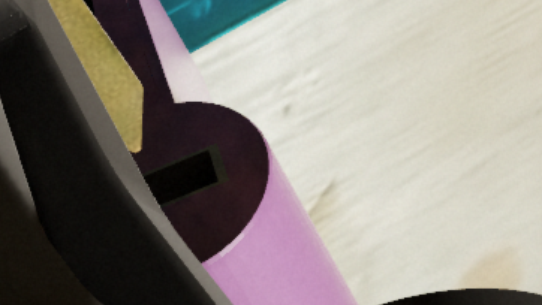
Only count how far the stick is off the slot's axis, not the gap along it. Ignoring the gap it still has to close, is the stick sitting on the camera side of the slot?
Yes

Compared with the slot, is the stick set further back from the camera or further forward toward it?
Further forward

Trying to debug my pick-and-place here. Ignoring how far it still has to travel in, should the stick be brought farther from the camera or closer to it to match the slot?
Farther

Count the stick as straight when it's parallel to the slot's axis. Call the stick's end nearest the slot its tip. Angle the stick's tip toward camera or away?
toward

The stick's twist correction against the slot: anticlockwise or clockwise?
The twist correction is clockwise.

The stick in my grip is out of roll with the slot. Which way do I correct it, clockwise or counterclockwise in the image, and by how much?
Clockwise, by 11°.
